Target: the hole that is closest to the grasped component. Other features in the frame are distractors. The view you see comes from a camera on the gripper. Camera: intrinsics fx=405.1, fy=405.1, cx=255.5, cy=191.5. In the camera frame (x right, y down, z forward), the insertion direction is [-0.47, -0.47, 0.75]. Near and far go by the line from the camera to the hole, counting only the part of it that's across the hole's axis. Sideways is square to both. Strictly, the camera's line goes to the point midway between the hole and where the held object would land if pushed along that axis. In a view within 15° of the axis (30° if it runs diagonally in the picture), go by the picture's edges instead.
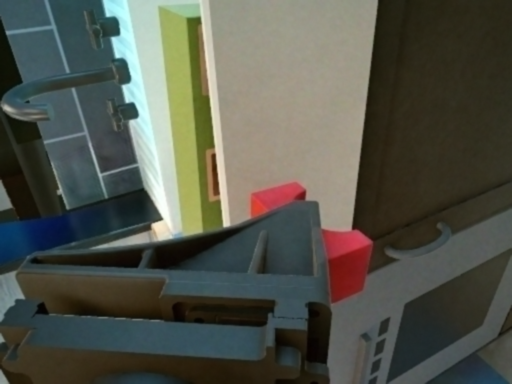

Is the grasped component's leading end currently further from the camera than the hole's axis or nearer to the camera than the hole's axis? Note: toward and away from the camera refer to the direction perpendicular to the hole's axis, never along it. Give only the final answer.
nearer
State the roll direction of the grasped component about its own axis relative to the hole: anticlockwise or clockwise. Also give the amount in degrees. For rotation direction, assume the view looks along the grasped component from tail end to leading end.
clockwise, 0.5 deg
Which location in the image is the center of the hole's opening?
[234, 170]
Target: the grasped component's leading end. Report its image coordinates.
[272, 209]
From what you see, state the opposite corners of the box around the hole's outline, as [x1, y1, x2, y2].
[211, 144, 255, 196]
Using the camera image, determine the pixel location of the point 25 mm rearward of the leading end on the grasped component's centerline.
[297, 234]
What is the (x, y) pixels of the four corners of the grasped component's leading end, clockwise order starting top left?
[249, 192], [296, 180], [292, 224], [249, 237]
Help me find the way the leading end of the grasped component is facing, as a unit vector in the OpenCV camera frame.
[-0.47, -0.46, 0.75]
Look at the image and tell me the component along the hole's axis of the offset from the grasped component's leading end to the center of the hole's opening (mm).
53.9 mm
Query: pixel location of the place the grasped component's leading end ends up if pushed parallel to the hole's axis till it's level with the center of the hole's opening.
[230, 167]
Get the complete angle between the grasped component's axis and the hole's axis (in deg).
0.4 deg
